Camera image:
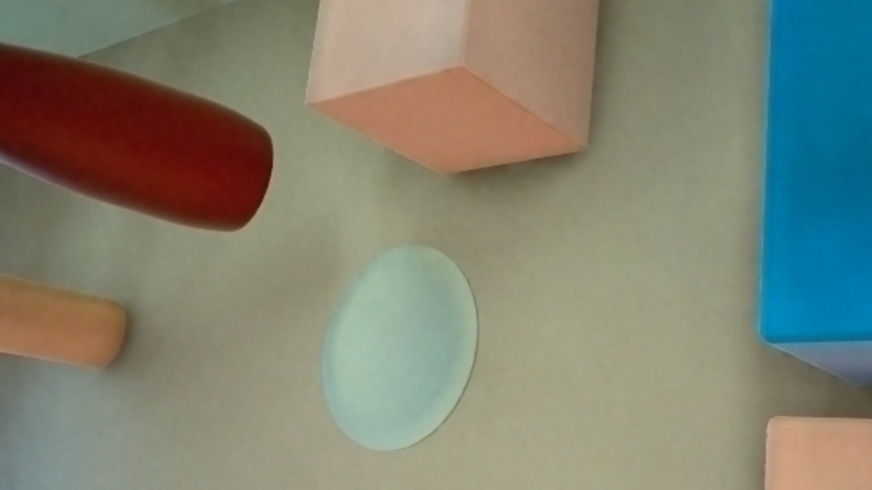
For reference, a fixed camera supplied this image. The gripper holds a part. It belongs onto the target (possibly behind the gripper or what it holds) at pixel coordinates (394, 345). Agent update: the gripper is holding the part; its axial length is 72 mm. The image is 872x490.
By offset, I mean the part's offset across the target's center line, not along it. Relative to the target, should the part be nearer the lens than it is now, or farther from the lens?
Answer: Nearer

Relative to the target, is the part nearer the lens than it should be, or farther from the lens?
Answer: Farther

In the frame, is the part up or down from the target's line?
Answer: It's up from the line in the frame.

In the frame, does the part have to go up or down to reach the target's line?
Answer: It has to go down in the frame.

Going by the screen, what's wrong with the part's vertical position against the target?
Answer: It's high

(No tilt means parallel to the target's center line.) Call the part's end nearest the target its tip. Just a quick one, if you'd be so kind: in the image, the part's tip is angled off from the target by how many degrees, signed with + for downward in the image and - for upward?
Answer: -3°

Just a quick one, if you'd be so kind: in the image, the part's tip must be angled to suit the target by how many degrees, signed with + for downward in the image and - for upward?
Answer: +3°

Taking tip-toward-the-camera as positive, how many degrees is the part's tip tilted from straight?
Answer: 9 degrees

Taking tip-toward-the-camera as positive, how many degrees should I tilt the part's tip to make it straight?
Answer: -9 degrees
